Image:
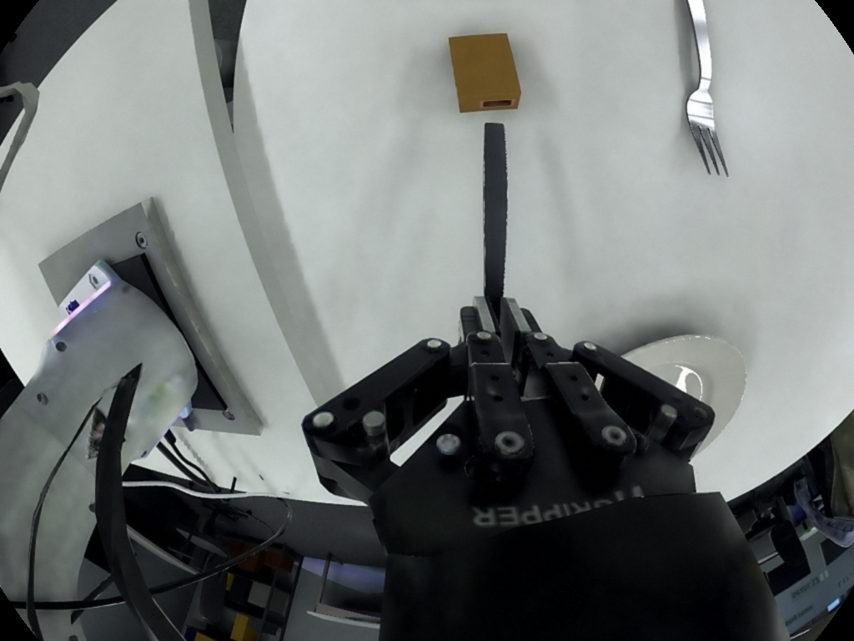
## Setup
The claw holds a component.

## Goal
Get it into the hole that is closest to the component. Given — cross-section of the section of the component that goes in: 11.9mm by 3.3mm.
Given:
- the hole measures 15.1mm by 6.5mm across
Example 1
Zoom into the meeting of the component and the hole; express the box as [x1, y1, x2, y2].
[400, 50, 560, 210]
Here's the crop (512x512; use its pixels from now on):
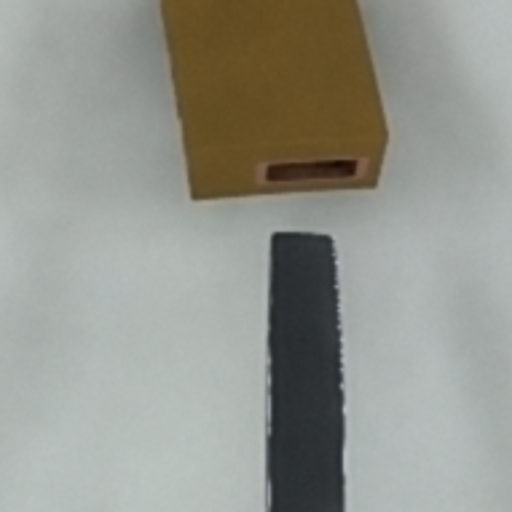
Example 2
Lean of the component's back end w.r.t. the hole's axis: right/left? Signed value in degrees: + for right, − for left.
-6.6
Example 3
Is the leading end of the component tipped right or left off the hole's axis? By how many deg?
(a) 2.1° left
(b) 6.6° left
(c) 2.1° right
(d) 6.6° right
d
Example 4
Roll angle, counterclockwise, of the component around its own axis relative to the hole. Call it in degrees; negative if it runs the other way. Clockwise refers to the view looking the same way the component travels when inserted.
-4.5
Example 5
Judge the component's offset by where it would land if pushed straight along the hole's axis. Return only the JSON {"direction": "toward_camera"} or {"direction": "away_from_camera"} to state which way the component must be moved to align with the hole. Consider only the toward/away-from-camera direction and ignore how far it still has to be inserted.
{"direction": "away_from_camera"}
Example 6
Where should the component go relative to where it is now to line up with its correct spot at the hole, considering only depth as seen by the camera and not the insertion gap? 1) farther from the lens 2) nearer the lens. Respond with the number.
1
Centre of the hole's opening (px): (311, 170)
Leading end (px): (302, 236)
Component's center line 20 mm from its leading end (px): (304, 348)
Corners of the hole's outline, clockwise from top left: (266, 164), (358, 159), (355, 177), (266, 182)
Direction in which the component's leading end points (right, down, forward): [0.02, -0.99, -0.11]
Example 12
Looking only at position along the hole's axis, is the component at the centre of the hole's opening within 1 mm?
No
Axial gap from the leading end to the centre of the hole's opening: 14 mm
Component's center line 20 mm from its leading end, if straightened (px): (320, 348)
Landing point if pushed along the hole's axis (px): (289, 163)
